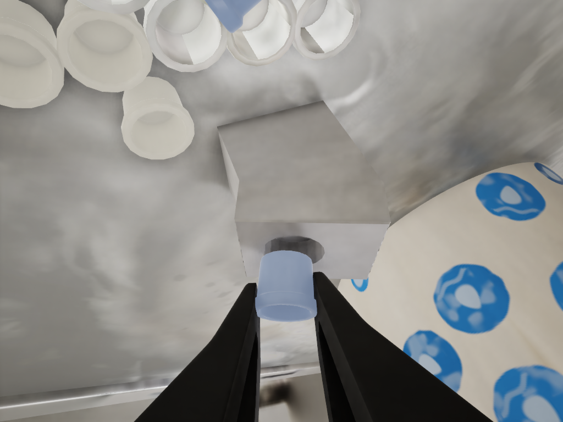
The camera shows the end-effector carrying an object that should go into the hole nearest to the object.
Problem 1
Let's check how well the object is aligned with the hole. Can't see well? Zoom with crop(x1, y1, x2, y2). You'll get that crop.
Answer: crop(250, 220, 370, 340)
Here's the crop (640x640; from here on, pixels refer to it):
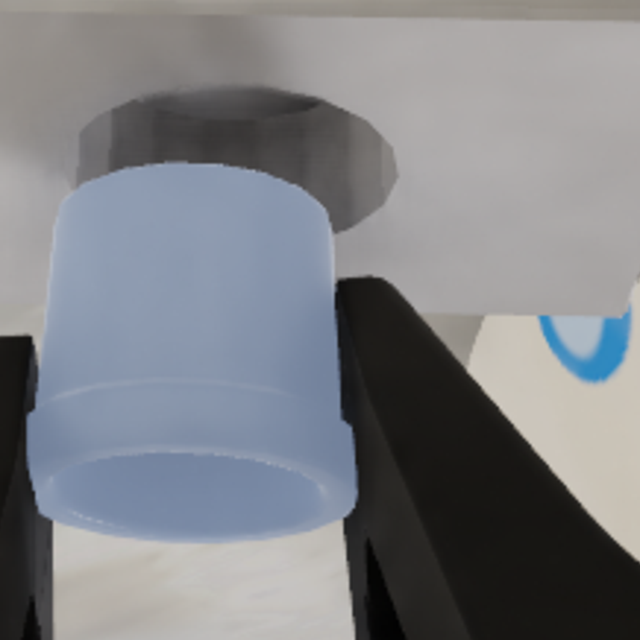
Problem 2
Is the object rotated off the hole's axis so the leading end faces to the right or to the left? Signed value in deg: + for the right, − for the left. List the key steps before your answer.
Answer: Leading end at (193, 219)
10 mm back along its center line: (188, 377)
If it were straight, that would be at (189, 373)
The difference has a component of 0.9 px to the left
At about 17.33 px/mm, that's 0.9 / 17.33 = 0.1 mm
Its tail end leans asin(0.1 / 10) = 1° that way, so its leading end points to the right
Answer: 1
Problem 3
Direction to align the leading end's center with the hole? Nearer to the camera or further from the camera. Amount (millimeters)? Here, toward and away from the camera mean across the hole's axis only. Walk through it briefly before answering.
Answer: Leading end at (193, 219), hole at (230, 174)
Gap along the axis ≈ 3.3 mm
Pushed straight in, it lands at (194, 172)
Its miss has a component of 0.6 px nearer to the camera
Scale that way ≈ 8.05 px/mm
Offset = 0.6 / 8.05 = 0.1 mm
Answer: Further, 0.1 mm
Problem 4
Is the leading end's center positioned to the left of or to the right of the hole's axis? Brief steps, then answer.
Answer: Leading end at (193, 219), hole at (230, 174)
Gap along the axis ≈ 3.3 mm
Pushed straight in, it lands at (194, 172)
Its miss has a component of 35.8 px to the left
Scale that way ≈ 16.22 px/mm
Offset = 35.8 / 16.22 = 2.2 mm
Answer: Left
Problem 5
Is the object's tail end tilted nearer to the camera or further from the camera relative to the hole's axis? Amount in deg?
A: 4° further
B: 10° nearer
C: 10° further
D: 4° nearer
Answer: A
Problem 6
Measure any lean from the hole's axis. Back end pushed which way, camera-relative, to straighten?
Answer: Toward the camera.
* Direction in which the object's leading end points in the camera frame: [0.03, -0.84, 0.54]
